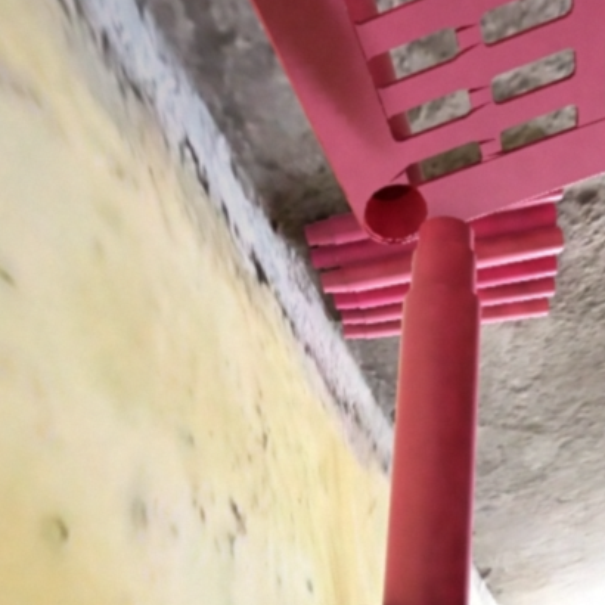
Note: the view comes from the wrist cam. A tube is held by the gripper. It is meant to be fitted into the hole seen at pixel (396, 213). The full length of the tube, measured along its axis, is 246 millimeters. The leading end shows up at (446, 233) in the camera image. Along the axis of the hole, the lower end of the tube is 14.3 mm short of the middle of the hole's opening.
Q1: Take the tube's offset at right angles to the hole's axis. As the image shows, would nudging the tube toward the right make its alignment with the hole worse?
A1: Yes
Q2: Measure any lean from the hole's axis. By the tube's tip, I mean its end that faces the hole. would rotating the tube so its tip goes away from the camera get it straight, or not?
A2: yes
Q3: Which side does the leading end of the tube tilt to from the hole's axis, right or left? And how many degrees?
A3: Right, 16 degrees
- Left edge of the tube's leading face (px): (418, 233)
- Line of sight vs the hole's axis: 37 degrees
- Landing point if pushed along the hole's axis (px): (438, 205)
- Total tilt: 23 degrees
